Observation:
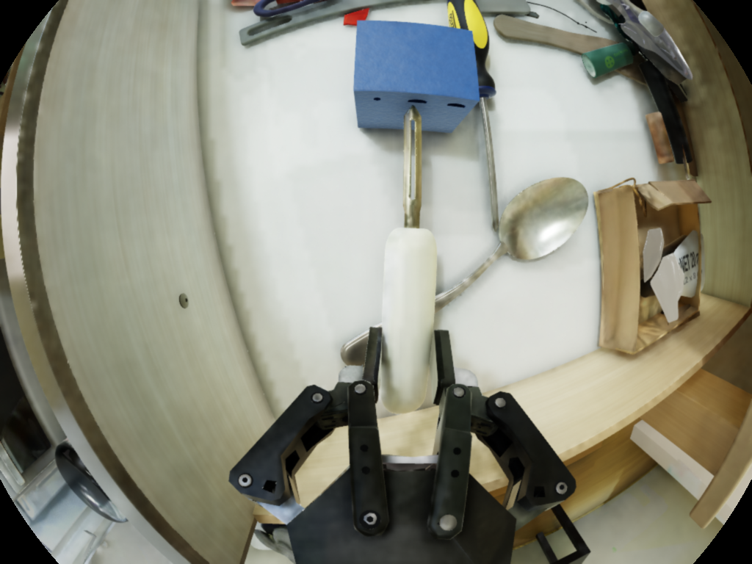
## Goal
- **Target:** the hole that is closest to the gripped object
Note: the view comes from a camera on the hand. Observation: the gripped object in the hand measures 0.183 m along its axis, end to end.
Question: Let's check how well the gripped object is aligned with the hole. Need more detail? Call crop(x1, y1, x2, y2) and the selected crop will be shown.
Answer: crop(370, 60, 470, 160)
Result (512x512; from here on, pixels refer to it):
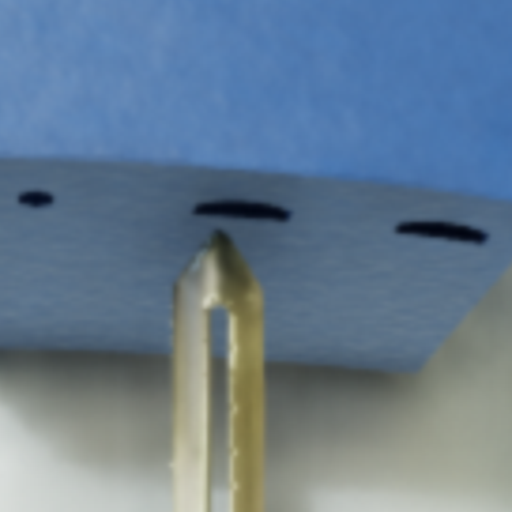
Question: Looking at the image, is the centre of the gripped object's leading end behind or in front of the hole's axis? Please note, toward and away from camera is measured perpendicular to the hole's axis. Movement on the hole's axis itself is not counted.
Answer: behind
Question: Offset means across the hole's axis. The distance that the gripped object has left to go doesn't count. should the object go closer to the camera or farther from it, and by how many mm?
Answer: closer to the camera, 1.9 mm
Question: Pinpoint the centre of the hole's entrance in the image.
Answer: (243, 209)
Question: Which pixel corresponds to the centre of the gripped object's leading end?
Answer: (219, 231)
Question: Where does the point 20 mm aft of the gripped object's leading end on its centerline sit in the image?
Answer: (218, 397)
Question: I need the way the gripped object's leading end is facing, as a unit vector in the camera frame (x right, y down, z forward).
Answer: [0.03, -0.98, -0.19]
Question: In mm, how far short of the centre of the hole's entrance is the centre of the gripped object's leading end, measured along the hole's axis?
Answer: 1.9 mm
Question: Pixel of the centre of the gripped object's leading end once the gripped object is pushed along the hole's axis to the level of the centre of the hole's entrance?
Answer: (219, 216)
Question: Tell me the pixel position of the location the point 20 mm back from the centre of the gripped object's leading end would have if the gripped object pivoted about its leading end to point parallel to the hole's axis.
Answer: (220, 397)
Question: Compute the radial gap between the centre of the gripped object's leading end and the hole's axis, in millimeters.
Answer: 3.3
